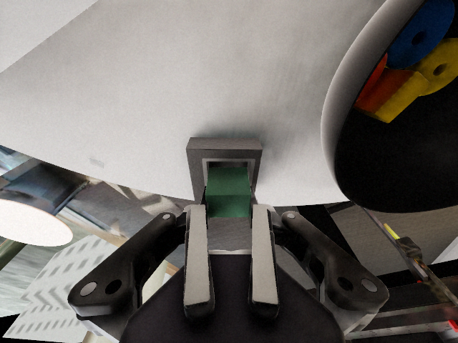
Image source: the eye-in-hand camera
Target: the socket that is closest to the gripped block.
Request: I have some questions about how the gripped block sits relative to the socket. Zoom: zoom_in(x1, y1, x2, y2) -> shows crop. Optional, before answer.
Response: zoom_in(180, 150, 280, 250)
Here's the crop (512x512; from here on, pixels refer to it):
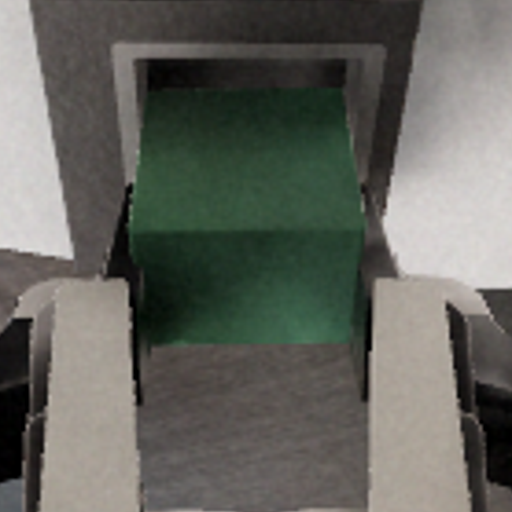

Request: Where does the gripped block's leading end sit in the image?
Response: x=245, y=147

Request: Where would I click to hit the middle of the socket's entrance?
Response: x=247, y=133

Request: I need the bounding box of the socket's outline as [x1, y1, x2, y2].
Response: [133, 57, 364, 199]

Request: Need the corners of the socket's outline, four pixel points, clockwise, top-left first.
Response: x=133, y=57, x=364, y=58, x=345, y=199, x=145, y=198

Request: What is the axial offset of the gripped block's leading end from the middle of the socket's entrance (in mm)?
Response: 0.9

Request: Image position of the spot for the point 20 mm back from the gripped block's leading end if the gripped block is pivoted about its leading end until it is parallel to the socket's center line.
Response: x=246, y=220

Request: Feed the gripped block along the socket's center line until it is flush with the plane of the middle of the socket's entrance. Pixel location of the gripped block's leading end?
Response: x=245, y=144

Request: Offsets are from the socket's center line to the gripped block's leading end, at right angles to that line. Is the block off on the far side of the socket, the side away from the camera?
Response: Yes

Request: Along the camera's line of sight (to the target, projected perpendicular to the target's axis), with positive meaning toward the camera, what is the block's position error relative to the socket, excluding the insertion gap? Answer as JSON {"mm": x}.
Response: {"mm": -2.9}
